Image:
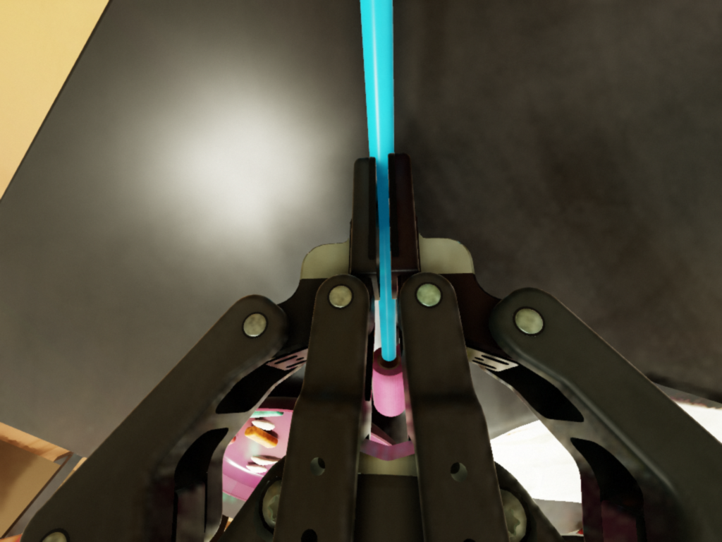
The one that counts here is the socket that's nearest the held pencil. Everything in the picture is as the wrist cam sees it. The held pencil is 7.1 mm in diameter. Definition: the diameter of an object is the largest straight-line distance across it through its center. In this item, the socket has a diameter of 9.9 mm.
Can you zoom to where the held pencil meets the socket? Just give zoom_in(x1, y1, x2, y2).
zoom_in(350, 300, 450, 400)
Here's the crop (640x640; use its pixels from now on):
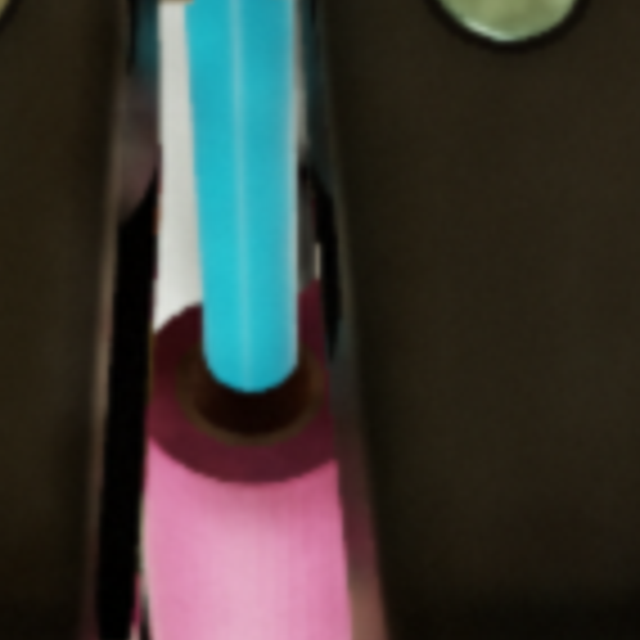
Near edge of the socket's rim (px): (251, 436)
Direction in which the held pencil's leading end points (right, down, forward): [0.08, 0.78, 0.62]
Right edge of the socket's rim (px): (313, 383)
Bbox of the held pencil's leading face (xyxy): [205, 315, 297, 393]
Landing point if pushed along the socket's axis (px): (251, 385)
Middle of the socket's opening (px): (250, 383)
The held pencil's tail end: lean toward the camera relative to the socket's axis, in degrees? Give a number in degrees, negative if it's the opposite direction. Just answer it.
5
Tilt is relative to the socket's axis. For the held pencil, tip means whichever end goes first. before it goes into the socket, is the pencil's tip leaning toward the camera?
no
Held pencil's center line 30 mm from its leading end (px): (241, 90)
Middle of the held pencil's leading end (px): (251, 354)
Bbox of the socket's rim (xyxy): [187, 333, 313, 436]
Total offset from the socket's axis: 0.2 mm
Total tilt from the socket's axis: 5°
